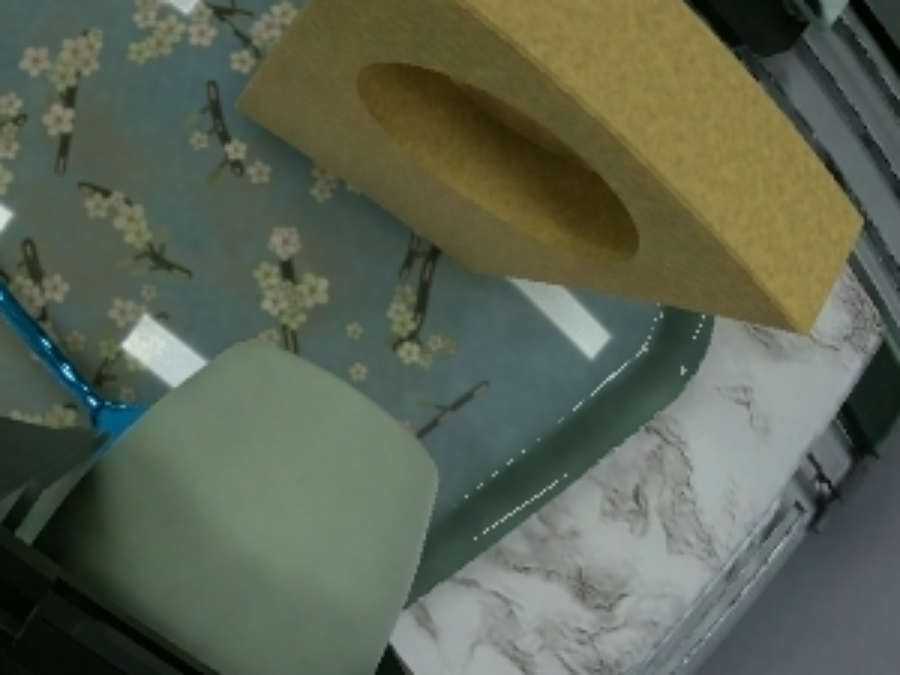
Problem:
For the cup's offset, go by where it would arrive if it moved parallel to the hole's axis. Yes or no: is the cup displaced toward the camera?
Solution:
No

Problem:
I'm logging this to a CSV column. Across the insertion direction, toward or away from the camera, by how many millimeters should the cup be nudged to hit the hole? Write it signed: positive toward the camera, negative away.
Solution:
10

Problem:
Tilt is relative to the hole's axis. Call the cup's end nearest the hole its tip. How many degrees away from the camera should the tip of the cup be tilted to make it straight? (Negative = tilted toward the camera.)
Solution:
-18.0°
